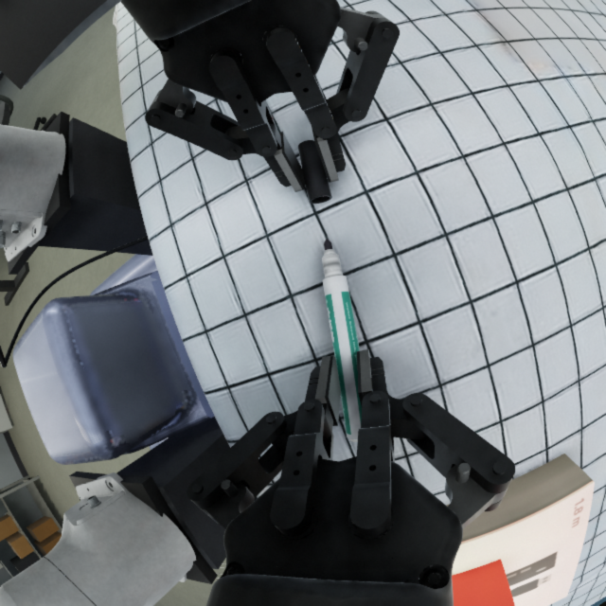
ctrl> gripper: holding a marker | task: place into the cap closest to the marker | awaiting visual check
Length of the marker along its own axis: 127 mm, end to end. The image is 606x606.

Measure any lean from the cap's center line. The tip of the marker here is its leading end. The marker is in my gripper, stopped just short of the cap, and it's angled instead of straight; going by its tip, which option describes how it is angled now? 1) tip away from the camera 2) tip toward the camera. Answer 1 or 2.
1
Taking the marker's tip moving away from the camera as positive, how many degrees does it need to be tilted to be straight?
-8°
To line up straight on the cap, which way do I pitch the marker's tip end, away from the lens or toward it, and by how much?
Toward the lens, 8°
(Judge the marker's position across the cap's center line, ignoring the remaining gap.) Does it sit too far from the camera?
No.
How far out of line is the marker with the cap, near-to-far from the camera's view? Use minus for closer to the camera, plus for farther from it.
-5.0 mm
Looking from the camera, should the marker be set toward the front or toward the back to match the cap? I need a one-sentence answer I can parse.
It should be set toward the back.
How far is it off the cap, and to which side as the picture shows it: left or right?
1.9 mm to the left
